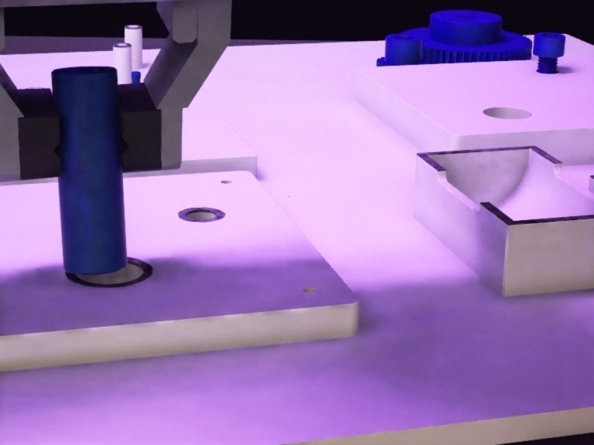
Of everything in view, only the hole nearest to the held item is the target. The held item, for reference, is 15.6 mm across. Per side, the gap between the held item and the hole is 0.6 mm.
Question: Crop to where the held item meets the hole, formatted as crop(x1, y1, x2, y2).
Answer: crop(0, 0, 370, 370)
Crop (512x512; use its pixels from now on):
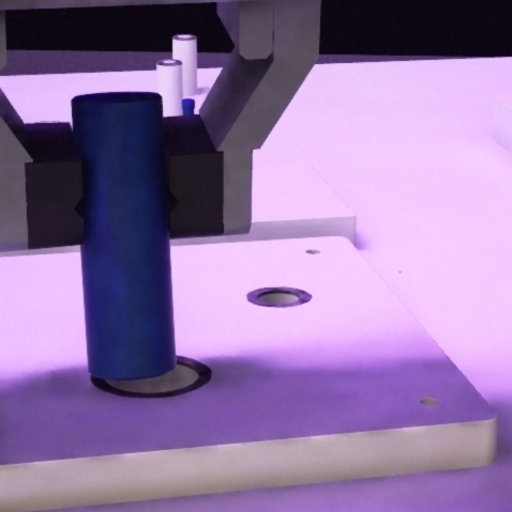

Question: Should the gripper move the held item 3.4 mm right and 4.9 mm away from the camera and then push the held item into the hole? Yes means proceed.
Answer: No. Tilt the held item's top 7° towards the camera, pivoting on its leading end. Then make that move, and slide it straight in.
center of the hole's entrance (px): (151,375)
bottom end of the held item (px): (132,370)
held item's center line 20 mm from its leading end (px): (126,259)
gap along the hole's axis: 3.1 mm
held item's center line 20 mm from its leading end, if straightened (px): (129,263)
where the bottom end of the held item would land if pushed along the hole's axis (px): (133,385)
